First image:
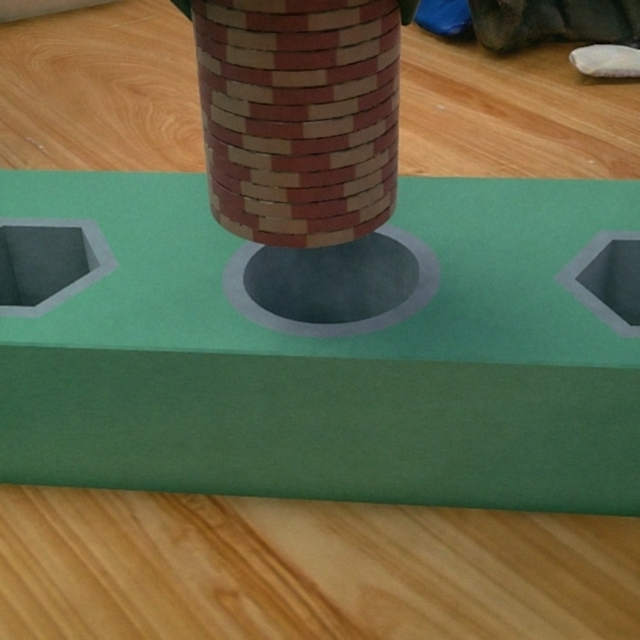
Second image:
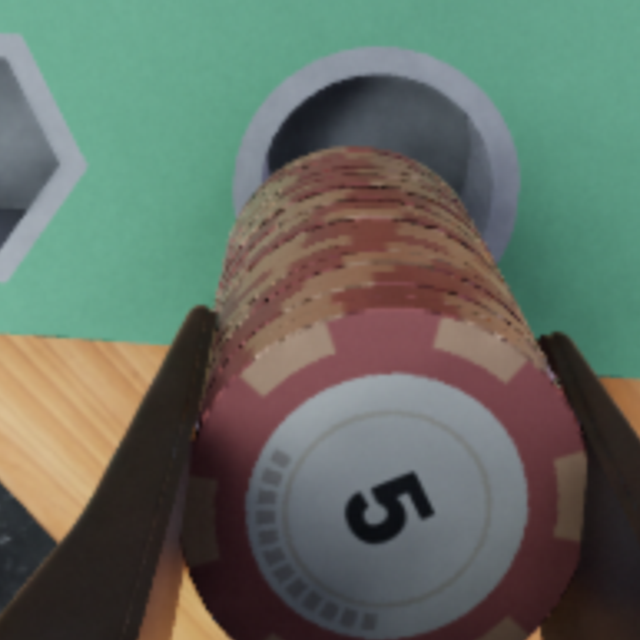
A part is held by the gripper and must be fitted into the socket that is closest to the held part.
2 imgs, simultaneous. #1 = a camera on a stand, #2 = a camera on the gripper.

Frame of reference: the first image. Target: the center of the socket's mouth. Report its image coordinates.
(331, 272)
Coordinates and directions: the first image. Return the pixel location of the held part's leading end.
(304, 200)
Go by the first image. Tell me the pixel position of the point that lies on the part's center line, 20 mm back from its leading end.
(300, 111)
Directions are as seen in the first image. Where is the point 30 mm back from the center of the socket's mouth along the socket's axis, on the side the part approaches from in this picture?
(326, 151)
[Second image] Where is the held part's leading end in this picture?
(353, 271)
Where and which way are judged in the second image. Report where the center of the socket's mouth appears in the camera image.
(377, 190)
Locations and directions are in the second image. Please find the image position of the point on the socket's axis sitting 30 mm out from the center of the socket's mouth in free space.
(388, 246)
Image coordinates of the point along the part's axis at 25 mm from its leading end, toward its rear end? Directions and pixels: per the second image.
(362, 336)
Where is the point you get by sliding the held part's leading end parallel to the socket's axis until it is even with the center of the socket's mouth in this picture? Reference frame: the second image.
(349, 227)
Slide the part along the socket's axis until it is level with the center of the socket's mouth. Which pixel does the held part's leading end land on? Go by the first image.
(309, 288)
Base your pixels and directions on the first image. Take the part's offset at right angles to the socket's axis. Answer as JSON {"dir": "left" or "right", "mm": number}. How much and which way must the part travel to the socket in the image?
{"dir": "right", "mm": 5.2}
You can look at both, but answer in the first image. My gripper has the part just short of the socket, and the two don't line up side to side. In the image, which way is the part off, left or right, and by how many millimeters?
Left, 5.2 mm
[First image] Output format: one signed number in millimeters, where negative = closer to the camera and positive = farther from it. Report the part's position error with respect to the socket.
-6.3
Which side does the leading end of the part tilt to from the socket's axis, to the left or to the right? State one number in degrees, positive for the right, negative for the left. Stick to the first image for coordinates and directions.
-1
